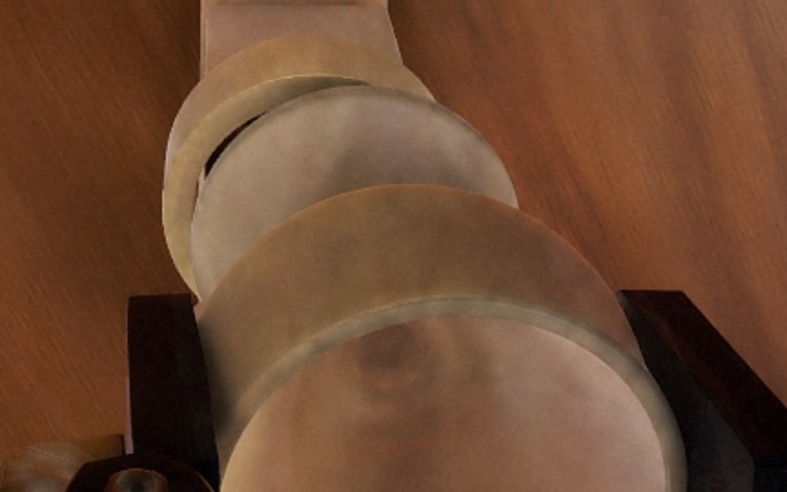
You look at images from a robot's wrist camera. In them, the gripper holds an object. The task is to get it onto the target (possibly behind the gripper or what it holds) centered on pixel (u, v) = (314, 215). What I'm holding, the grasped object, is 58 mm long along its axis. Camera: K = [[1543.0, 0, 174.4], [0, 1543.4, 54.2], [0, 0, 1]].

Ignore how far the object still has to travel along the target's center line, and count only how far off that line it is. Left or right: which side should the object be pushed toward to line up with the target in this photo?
left
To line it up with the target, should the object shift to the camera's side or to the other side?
the other side
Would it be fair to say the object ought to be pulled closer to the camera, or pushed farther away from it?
pushed
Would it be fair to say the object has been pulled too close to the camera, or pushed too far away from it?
pulled
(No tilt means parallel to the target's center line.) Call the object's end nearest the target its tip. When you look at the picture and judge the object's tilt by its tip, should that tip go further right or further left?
The tip should go further right.
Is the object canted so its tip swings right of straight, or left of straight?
Left
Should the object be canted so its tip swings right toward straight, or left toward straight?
Right
